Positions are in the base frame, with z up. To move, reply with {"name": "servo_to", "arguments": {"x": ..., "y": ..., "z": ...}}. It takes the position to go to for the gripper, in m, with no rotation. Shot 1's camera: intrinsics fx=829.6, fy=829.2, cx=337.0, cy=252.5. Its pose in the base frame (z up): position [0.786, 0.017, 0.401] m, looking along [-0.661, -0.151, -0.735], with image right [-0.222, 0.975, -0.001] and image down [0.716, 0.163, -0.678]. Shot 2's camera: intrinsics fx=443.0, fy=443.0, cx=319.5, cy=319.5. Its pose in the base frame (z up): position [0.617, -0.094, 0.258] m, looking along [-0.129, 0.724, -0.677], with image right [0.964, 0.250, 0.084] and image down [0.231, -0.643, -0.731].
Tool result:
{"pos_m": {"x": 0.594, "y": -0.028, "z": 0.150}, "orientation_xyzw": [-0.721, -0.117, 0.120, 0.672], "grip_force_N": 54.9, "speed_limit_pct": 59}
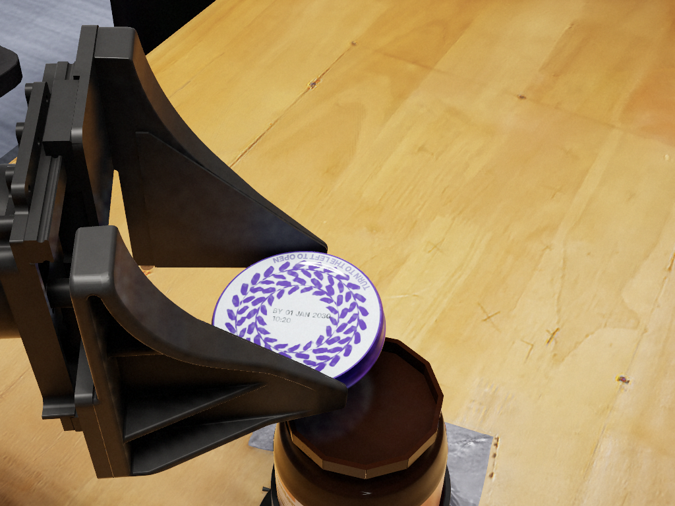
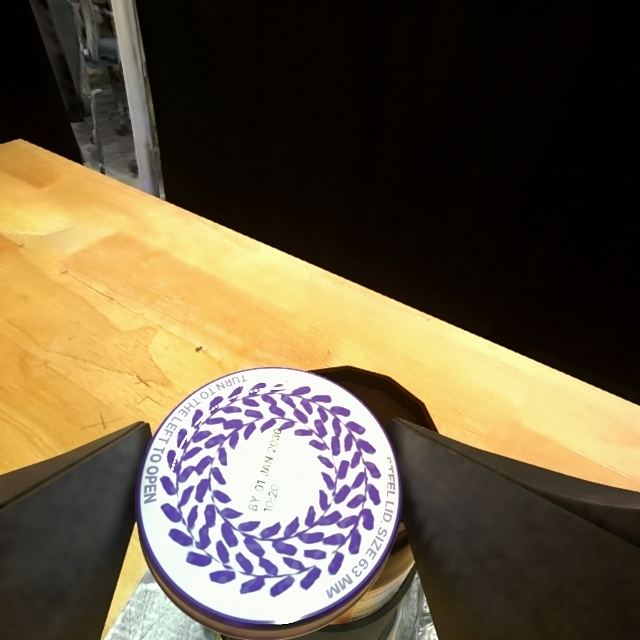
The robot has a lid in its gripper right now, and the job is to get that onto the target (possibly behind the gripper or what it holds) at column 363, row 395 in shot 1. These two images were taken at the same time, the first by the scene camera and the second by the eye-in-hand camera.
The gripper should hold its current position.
{"name": "servo_to", "arguments": {"x": 0.594, "y": -0.028, "z": 0.150}}

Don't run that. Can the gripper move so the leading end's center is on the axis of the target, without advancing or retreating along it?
{"name": "servo_to", "arguments": {"x": 0.611, "y": 0.001, "z": 0.150}}
